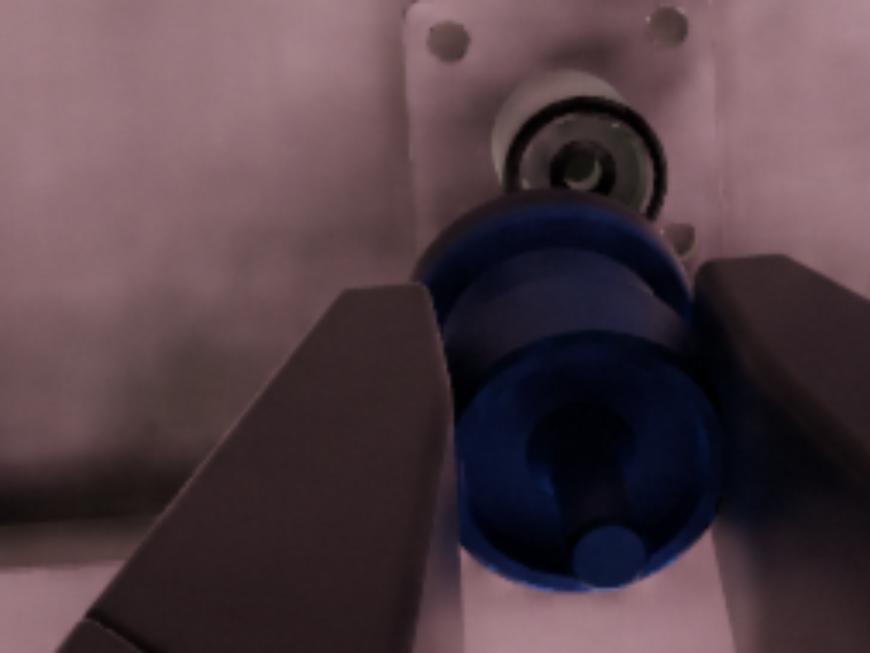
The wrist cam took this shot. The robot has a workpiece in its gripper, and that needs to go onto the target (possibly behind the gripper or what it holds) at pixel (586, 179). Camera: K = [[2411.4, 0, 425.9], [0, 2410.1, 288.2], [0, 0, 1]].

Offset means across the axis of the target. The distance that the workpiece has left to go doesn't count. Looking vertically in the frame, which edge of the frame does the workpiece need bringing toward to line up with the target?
The top edge
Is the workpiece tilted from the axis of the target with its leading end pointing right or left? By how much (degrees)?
3 deg left
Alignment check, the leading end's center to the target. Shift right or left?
right
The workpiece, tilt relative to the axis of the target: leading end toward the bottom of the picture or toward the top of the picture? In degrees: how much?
15 deg up
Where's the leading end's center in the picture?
(544,317)
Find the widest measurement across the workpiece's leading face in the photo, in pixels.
293
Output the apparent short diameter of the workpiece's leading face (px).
259
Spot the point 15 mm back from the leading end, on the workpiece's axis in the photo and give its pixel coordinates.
(585,470)
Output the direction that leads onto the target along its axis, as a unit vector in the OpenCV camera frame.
[-0.02, -0.18, 0.98]
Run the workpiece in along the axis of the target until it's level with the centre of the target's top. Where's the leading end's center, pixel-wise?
(537,297)
